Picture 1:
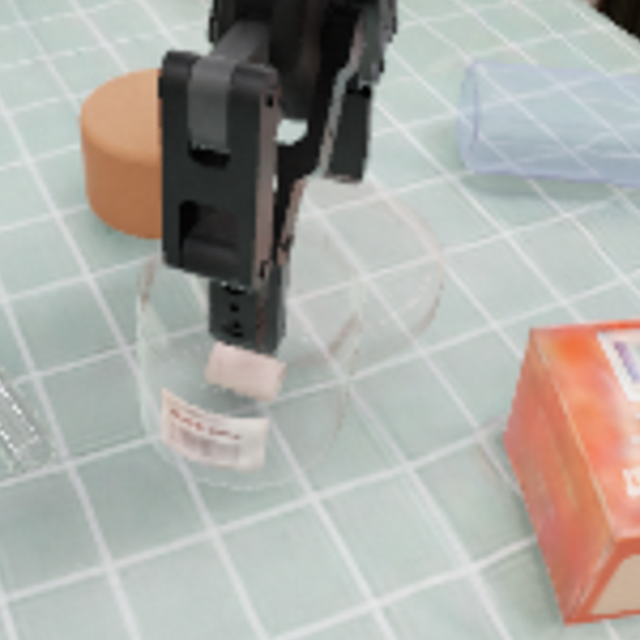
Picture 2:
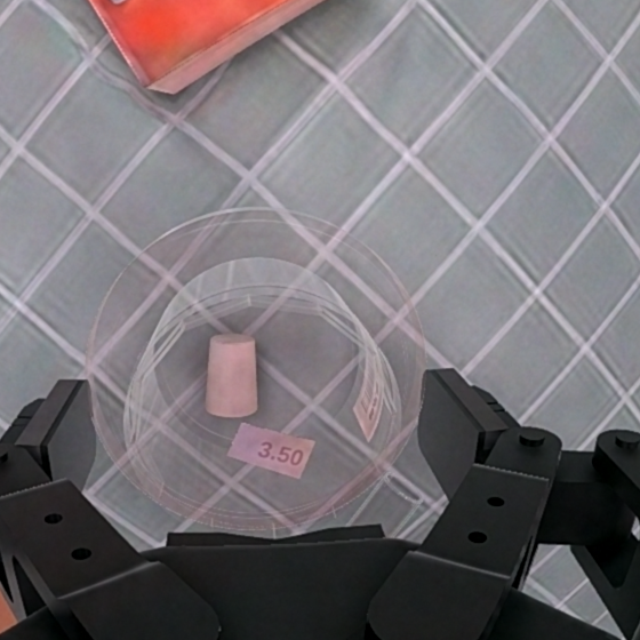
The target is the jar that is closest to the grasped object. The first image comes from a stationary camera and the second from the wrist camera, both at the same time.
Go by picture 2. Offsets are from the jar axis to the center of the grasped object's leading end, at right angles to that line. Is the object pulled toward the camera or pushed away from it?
pulled
